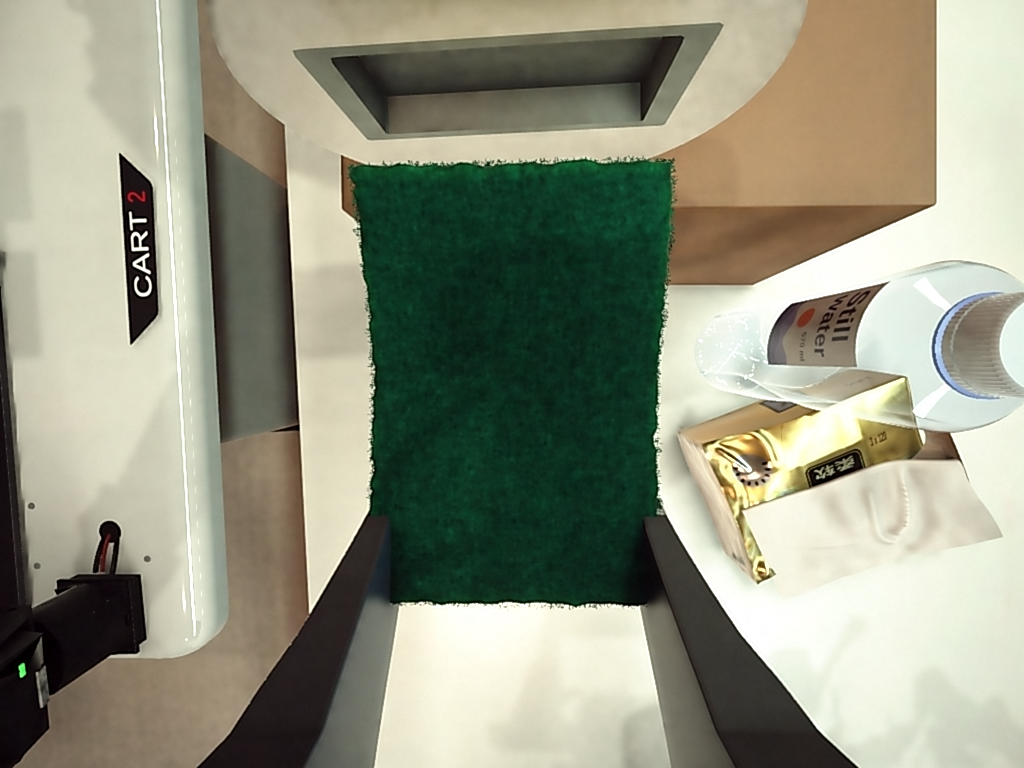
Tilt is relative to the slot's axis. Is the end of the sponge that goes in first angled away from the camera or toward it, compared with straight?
toward

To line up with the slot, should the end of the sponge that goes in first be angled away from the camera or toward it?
away

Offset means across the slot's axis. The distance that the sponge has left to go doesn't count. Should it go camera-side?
No.

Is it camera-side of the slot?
Yes.
